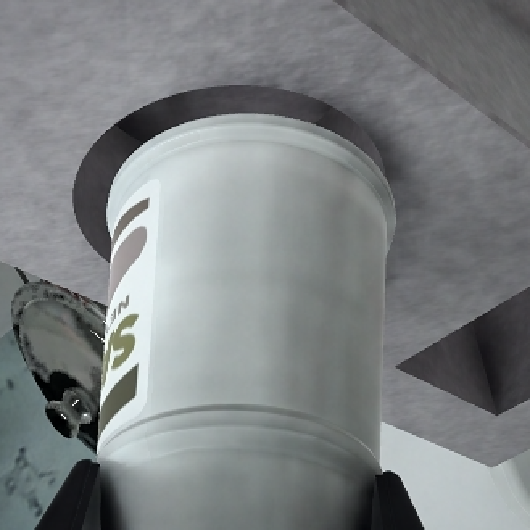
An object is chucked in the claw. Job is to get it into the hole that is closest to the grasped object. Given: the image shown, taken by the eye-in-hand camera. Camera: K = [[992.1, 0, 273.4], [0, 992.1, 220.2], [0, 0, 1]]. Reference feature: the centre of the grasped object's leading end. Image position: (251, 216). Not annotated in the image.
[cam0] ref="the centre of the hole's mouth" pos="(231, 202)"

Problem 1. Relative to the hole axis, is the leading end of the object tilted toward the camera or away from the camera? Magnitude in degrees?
away, 1°

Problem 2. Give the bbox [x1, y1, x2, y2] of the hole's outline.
[72, 86, 385, 294]

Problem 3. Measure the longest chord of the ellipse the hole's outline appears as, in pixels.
313 px

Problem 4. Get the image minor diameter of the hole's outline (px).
208 px

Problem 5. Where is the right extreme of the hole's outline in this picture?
(385, 188)

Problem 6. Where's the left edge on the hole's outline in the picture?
(75, 217)

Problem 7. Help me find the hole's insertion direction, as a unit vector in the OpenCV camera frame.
[-0.09, -0.76, 0.64]

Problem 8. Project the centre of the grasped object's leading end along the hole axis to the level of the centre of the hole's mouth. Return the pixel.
(249, 198)
